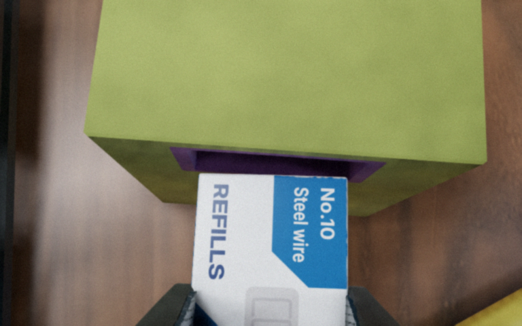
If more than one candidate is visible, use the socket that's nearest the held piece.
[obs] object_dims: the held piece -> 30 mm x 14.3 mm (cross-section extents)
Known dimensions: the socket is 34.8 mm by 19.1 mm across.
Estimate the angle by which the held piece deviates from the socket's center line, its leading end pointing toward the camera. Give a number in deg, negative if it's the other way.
-1
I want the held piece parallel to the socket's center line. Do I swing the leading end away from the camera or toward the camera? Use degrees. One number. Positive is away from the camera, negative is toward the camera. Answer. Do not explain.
-1
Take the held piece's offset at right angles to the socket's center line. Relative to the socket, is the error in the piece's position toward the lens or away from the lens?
Away from the lens
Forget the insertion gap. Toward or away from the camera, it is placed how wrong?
Too far away from the camera
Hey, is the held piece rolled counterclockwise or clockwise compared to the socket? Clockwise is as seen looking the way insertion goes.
Counterclockwise
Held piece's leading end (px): [273, 181]
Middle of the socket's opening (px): [274, 166]
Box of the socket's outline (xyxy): [185, 149, 369, 180]
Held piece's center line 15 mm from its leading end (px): [270, 252]
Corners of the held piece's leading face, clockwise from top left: [198, 172], [348, 176], [339, 189], [208, 185]
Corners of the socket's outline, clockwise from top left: [185, 149], [369, 162], [348, 180], [195, 170]
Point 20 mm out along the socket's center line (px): [269, 264]
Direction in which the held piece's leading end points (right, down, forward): [0.04, -0.97, 0.23]
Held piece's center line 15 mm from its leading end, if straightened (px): [268, 252]
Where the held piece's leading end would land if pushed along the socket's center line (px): [273, 170]
